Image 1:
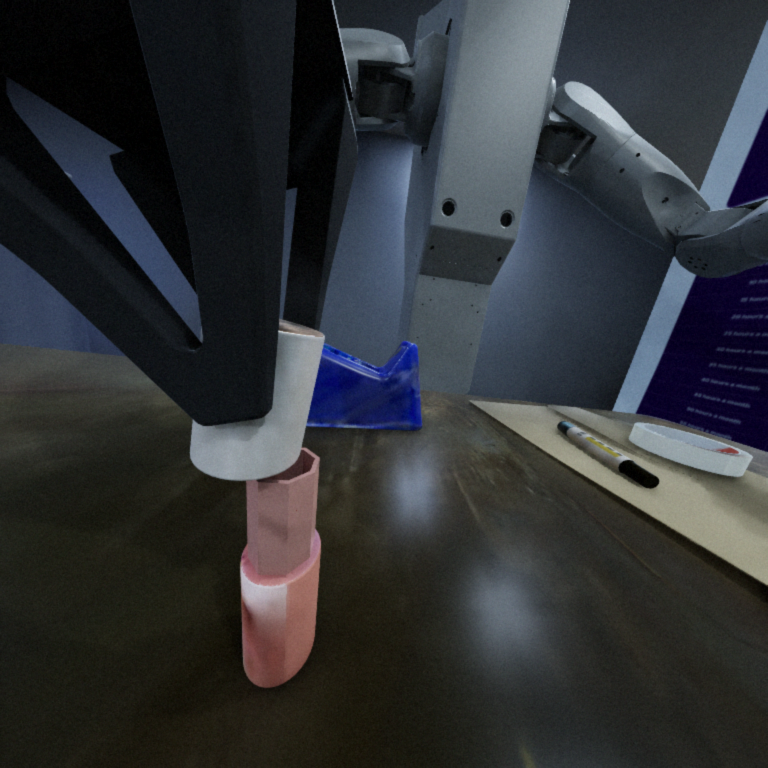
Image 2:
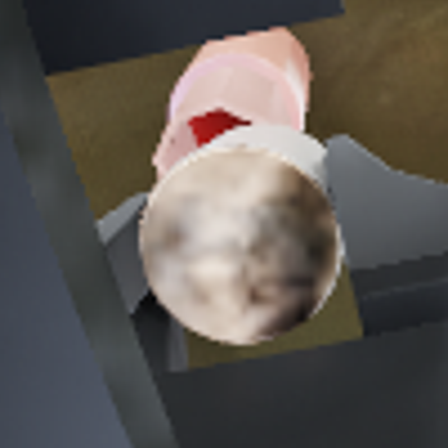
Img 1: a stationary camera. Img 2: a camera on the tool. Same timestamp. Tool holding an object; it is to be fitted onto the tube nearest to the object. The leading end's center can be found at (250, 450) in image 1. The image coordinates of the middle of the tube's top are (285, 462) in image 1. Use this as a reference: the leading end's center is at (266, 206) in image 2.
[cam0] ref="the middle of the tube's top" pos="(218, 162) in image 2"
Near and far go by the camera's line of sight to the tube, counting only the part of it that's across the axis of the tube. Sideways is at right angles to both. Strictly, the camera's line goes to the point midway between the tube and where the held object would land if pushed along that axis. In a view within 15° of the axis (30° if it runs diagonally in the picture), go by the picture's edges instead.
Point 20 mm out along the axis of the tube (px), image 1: (286, 401)
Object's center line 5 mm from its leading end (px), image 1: (253, 434)
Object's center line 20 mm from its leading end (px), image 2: (252, 226)
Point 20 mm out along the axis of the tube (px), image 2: (204, 197)
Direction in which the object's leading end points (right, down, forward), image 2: [0.05, 0.07, 1.00]
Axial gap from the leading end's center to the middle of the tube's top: 7 mm
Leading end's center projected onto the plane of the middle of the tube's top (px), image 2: (268, 194)
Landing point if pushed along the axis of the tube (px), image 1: (250, 472)
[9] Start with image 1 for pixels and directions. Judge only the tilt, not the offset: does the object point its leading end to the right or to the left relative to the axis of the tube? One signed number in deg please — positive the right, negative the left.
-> -7.8
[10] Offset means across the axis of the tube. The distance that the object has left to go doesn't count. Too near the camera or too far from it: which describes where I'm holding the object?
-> Too near the camera.
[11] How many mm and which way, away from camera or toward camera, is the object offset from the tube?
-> 3 mm toward the camera.
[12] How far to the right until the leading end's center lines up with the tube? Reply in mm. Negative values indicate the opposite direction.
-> 9
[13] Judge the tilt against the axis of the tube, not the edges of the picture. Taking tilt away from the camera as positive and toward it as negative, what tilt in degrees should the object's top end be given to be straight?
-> +4.1°
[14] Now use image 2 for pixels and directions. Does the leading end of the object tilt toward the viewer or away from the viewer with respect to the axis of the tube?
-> Away
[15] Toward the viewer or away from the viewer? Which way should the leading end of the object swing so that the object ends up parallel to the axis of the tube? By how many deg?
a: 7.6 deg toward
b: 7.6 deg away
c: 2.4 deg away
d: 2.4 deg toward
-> a
